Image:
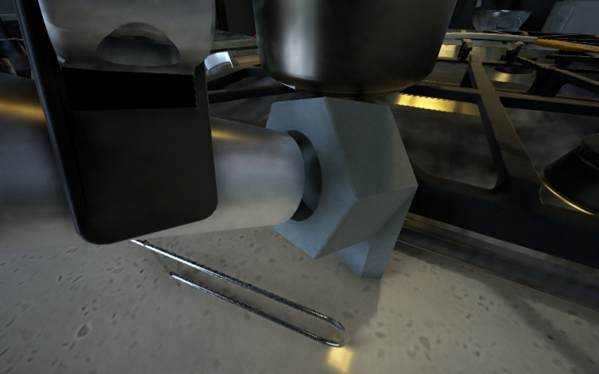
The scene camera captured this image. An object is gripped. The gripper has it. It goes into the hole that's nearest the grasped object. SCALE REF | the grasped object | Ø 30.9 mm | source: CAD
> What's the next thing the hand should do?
Swing the object's tail end 7.4° down in the image and 5.3° away from the camera, pivoting on its leading end. Then slide it straight in.
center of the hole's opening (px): (291,176)
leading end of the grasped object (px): (274,178)
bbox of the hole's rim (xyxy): [269, 129, 321, 221]
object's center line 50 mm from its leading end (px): (64,167)
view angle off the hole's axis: 56.3°
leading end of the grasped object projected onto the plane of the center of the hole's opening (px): (291,176)
